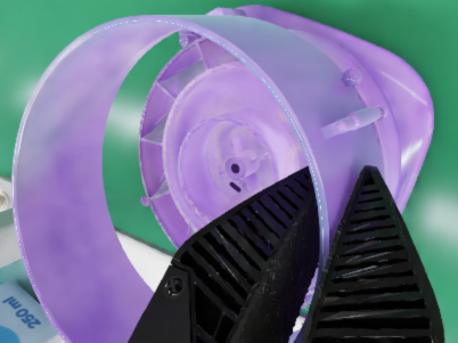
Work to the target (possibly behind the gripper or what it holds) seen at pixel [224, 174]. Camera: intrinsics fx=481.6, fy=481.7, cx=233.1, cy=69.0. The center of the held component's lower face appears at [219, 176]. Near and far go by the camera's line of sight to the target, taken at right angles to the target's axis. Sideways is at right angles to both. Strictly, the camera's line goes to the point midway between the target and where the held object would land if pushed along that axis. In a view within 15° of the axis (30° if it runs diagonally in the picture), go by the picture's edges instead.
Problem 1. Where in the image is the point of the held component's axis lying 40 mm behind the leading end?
[157, 201]

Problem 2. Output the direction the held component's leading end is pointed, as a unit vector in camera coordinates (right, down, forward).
[0.47, 0.00, 0.88]

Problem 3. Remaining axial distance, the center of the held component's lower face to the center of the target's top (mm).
16.5 mm

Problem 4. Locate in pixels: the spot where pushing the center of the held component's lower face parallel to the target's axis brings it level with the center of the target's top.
[239, 166]

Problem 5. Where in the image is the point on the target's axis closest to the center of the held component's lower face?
[204, 184]

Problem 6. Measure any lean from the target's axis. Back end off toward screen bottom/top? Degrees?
Toward screen top, 3°

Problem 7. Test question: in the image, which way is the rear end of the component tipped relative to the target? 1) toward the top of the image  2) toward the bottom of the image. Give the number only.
1

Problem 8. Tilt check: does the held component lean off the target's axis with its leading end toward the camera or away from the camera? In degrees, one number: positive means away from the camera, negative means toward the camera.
2

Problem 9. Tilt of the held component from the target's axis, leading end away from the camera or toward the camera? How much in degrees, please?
Away, 2°

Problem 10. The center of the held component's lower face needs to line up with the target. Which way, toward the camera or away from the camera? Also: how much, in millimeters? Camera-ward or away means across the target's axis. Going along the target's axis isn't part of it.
Away, 8.4 mm
